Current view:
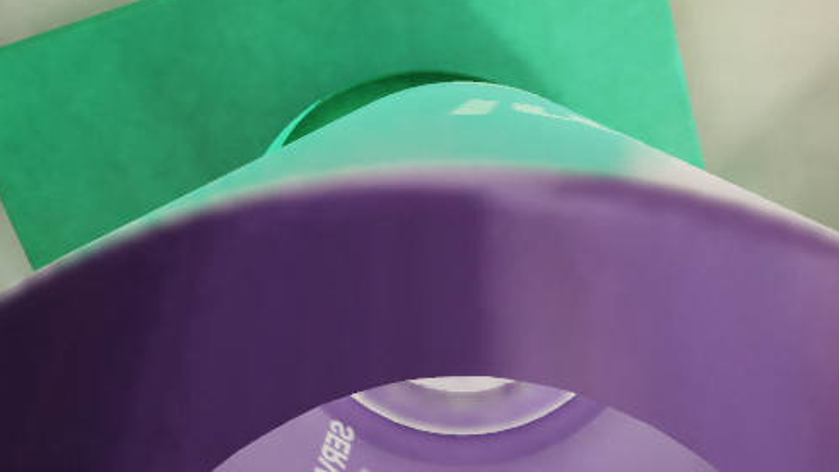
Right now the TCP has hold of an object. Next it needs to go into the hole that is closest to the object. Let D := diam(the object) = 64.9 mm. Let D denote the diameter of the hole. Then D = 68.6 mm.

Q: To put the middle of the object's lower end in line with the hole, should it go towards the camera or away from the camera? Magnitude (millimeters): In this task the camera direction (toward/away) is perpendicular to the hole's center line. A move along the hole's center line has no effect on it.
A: Away, 1 mm
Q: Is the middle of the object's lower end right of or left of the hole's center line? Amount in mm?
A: Right, 6 mm
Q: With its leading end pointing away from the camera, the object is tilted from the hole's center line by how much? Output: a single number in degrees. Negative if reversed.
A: 3
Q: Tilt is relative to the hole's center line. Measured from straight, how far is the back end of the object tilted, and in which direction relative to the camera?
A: 3°, toward the camera
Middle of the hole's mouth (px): [426, 266]
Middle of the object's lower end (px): [461, 268]
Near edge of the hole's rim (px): [431, 70]
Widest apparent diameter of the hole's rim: 385 px
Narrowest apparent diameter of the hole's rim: 365 px
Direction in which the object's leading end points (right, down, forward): [0.03, -0.21, 0.98]
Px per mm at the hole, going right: 5.6
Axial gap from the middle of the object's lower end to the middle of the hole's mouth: 2 mm
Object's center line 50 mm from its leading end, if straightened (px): [466, 410]
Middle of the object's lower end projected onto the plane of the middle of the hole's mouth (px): [460, 264]
